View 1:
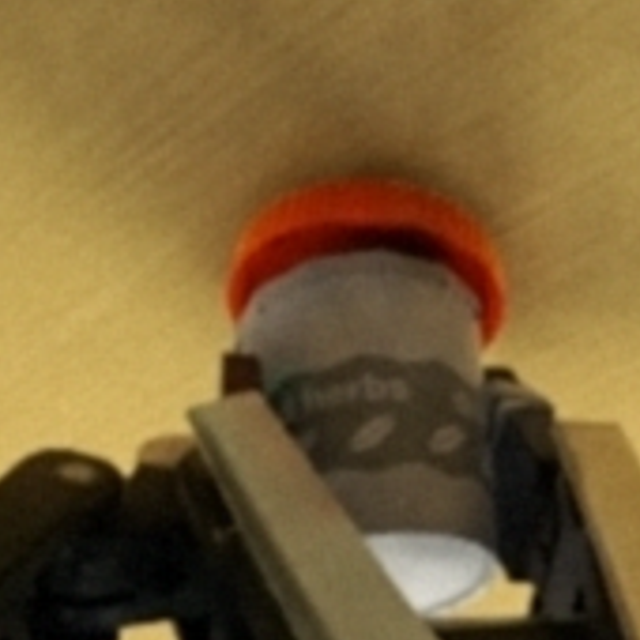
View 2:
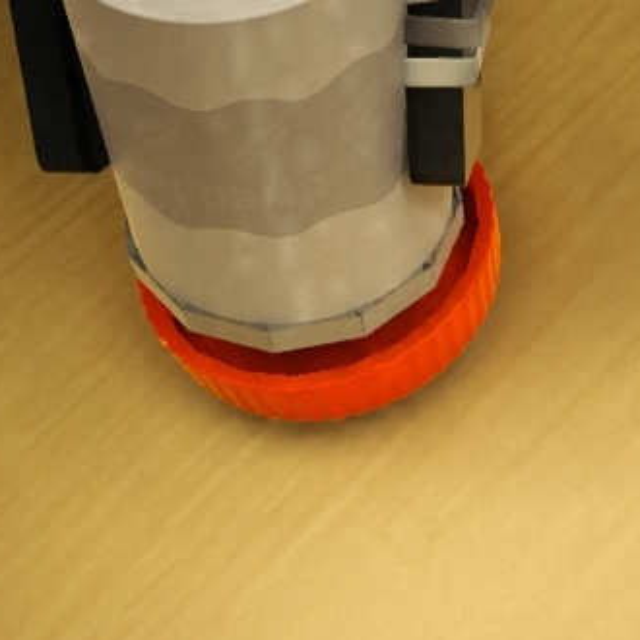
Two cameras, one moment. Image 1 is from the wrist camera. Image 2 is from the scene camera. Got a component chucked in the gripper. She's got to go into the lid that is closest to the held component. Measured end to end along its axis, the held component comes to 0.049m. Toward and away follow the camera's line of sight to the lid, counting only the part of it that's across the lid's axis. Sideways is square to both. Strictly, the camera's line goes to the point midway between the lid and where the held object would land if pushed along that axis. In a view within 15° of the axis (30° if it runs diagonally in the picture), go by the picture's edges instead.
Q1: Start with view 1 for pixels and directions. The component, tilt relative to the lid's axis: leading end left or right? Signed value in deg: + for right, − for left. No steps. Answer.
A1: -8
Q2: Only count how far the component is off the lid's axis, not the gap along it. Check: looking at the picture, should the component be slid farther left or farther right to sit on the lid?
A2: Farther right
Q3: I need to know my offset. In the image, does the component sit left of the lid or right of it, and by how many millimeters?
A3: Left of it, 1 mm
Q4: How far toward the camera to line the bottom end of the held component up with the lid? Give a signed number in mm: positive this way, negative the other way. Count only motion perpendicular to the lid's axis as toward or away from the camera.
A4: 1
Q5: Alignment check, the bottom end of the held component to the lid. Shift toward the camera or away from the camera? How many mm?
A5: 1 mm toward
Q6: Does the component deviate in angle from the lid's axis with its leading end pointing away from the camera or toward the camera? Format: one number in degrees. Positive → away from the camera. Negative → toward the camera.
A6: 1
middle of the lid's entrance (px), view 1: (365, 312)
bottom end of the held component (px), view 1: (359, 334)
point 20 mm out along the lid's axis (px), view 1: (359, 403)
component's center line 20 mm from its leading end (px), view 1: (368, 427)
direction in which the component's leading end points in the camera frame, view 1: [0.01, -0.75, 0.66]
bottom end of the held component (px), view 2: (297, 216)
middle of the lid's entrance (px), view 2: (314, 233)
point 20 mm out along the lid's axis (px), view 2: (269, 135)
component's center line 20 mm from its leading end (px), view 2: (271, 109)
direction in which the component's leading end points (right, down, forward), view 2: [-0.01, 0.50, 0.86]
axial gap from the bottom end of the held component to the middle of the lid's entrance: 5 mm
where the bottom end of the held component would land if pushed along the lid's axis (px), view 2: (307, 237)
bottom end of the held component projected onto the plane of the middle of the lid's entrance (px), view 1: (360, 314)
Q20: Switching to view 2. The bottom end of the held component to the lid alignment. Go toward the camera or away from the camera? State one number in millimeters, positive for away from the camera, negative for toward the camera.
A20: 0
